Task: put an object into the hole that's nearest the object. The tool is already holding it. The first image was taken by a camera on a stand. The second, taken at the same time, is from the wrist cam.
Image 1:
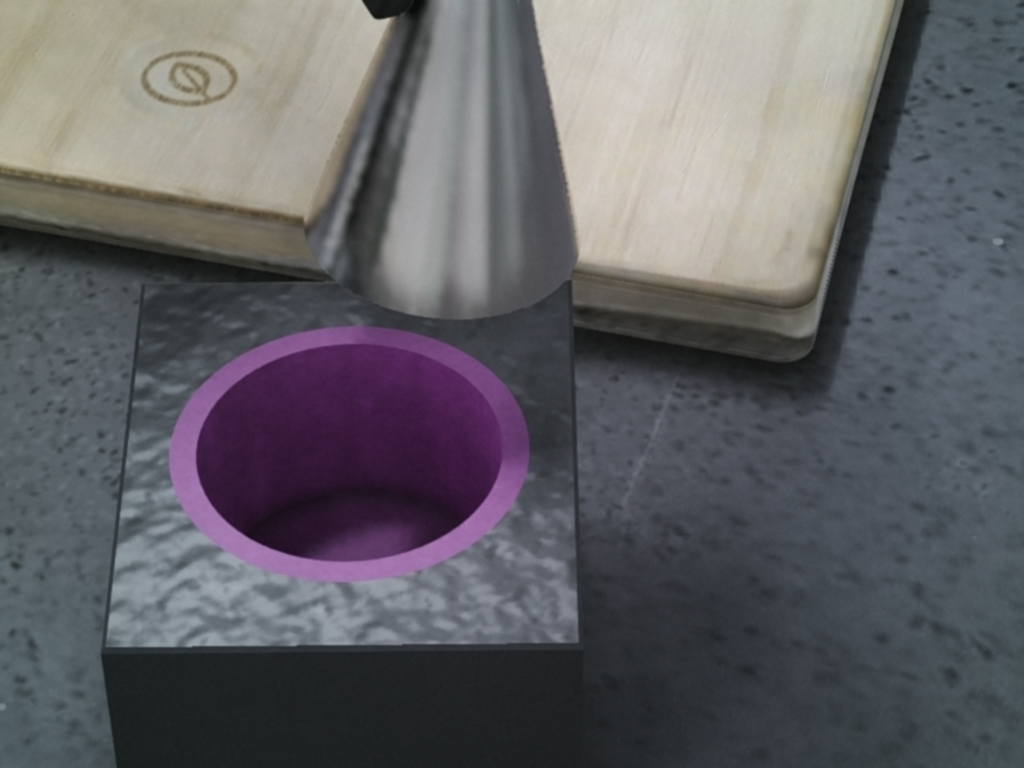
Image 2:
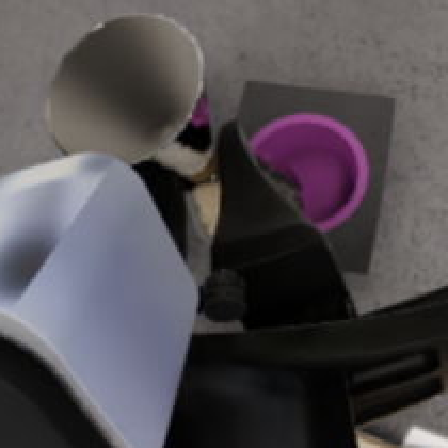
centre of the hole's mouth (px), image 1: (349, 449)
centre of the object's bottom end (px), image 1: (442, 232)
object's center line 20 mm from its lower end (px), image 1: (452, 137)
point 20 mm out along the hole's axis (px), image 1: (344, 363)
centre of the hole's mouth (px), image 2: (302, 172)
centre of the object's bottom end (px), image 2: (246, 204)
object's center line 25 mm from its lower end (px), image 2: (229, 189)
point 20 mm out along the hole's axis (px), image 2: (299, 157)
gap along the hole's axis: 25 mm
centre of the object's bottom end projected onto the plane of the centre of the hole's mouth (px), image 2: (254, 220)
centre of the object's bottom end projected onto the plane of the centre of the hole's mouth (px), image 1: (445, 340)
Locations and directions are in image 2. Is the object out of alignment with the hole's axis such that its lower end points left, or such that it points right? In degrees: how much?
right, 7.1°
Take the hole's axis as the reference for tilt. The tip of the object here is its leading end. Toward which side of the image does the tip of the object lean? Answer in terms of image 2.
Right
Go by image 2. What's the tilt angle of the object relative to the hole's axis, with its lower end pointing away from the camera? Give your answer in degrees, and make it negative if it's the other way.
+0.2
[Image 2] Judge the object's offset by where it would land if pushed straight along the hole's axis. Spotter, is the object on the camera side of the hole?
Yes
